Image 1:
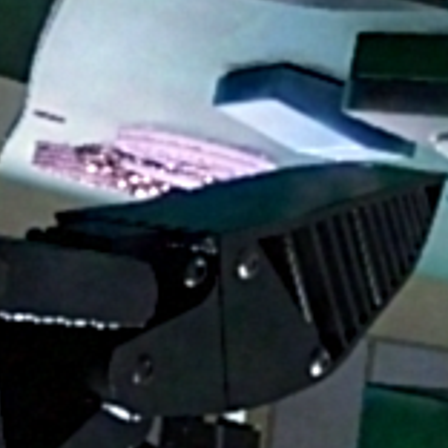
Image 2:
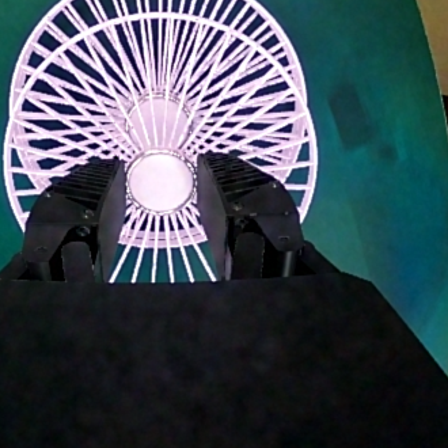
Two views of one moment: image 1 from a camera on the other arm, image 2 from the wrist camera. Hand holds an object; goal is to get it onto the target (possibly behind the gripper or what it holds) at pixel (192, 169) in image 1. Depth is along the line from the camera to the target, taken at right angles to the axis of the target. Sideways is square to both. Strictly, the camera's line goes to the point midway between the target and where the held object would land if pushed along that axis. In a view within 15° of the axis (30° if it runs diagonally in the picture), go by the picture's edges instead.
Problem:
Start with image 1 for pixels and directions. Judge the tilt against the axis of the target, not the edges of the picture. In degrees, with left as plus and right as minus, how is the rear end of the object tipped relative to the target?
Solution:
+2.8°

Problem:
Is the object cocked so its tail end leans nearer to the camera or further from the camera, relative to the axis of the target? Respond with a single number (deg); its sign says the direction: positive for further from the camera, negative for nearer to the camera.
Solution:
+4.1

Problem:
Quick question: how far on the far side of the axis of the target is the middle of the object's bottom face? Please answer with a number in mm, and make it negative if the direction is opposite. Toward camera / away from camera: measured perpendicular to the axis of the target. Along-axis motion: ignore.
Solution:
-16

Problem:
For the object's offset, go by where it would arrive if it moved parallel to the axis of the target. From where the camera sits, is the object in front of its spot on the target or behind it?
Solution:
in front
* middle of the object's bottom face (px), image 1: (203, 179)
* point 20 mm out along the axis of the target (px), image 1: (188, 192)
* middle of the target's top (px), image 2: (158, 127)
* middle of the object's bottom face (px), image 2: (160, 173)
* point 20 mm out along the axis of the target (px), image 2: (159, 145)
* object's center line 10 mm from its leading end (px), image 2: (160, 181)
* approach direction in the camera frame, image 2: [0.01, -0.43, 0.90]
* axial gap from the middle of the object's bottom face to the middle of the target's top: 8 mm
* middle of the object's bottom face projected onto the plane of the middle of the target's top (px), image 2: (160, 165)
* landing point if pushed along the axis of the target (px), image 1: (205, 170)
